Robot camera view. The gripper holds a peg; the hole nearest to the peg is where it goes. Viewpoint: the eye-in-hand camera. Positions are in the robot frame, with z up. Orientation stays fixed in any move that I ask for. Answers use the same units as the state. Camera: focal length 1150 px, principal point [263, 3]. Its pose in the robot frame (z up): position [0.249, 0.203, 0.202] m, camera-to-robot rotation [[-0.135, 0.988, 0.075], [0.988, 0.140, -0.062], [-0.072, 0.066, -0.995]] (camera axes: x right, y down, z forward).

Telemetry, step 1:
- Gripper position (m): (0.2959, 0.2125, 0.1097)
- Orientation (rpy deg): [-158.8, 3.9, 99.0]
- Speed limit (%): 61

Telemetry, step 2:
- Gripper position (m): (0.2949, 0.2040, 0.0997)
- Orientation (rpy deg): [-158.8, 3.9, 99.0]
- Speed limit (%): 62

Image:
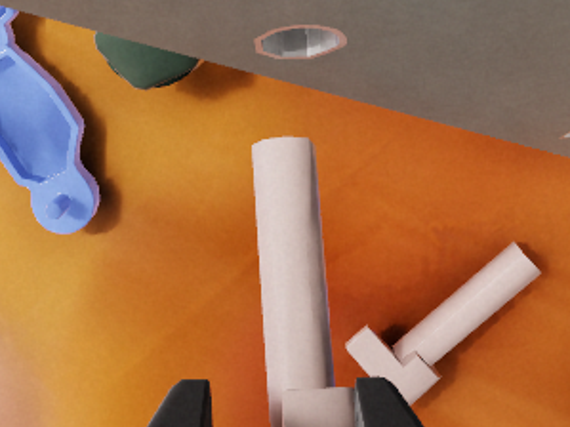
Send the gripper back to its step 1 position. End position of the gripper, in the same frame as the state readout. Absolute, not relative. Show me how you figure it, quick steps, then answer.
Now at (0.2949, 0.2040, 0.0997)
Move by (0.0010, 0.0085, 0.0100)
x: 0.2949 + 0.0010 = 0.2959
y: 0.2040 + 0.0085 = 0.2125
z: 0.0997 + 0.0100 = 0.1097
Answer: (0.2959, 0.2125, 0.1097)
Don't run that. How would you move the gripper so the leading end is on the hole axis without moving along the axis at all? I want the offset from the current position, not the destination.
(-0.0020, 0.0021, 0.0030)
